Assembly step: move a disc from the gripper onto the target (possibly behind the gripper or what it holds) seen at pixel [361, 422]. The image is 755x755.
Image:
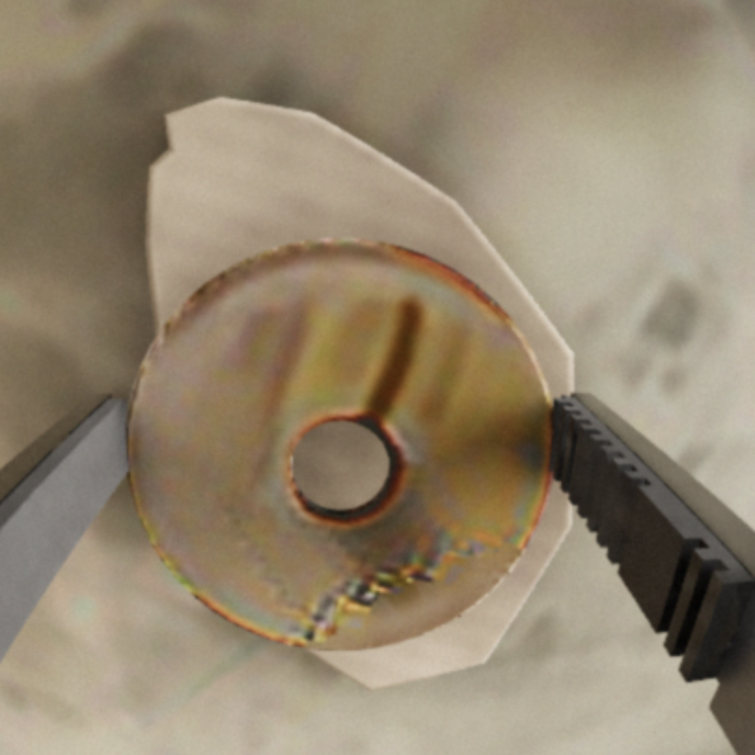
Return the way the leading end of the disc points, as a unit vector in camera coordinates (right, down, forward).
[-0.05, -0.33, 0.94]
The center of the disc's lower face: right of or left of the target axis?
left
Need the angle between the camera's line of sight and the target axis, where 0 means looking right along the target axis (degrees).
14.5
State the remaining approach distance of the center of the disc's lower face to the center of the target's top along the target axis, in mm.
Hard to tell when looking along the axis: probably 15 to 28 mm. A look from the side would settle it.
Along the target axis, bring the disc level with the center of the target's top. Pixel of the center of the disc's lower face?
[342, 425]
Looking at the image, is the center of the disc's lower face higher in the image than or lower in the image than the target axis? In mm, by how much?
0.6 mm lower
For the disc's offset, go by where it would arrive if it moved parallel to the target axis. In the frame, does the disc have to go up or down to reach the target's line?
It has to go up in the frame.
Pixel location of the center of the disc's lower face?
[340, 464]
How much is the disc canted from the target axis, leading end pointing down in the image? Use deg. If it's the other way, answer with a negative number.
-0.2
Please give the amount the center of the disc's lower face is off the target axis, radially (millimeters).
3.8
